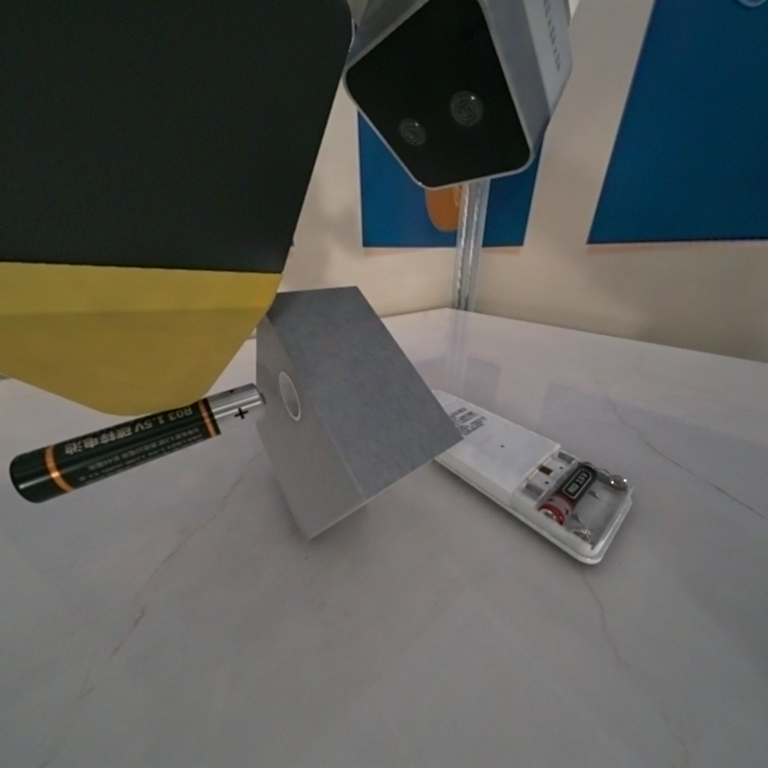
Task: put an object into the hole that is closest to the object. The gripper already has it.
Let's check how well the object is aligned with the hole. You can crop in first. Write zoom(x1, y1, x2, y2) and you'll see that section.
zoom(90, 300, 350, 560)
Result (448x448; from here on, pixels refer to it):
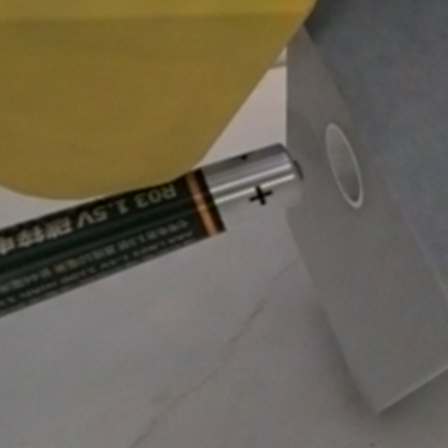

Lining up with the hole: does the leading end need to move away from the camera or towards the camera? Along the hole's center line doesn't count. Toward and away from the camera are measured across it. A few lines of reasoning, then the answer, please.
Leading end at [300, 169], hole at [343, 166]
Gap along the axis ≈ 5.8 mm
Pushed straight in, it lands at [335, 159]
Its miss has a component of 5.0 px away from the camera
Scale that way ≈ 1.67 px/mm
Offset = 5.0 / 1.67 = 3.0 mm
Answer: Towards

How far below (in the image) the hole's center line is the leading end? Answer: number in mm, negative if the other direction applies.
-1.5

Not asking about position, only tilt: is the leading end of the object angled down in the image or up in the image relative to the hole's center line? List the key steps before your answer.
Leading end at [300, 169]
30 mm back along its center line: [60, 252]
If it were straight, that would be at [54, 242]
The difference has a component of 11.4 px down in the image
At about 7.97 px/mm, that's 11.4 / 7.97 = 1.4 mm
Its tail end leans asin(1.4 / 30) = 3° that way, so its leading end points up in the image
Answer: Up

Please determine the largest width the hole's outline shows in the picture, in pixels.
77

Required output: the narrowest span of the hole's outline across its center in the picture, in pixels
21

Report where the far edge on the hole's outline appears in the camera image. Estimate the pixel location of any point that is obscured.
[333, 168]

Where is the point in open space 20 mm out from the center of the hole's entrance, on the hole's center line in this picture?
[203, 209]

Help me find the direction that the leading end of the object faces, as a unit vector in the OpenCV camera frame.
[0.78, -0.32, 0.53]

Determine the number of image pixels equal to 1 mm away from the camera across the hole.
1.7

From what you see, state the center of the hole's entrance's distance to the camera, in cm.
8.1 cm

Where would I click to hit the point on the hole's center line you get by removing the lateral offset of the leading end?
[307, 177]
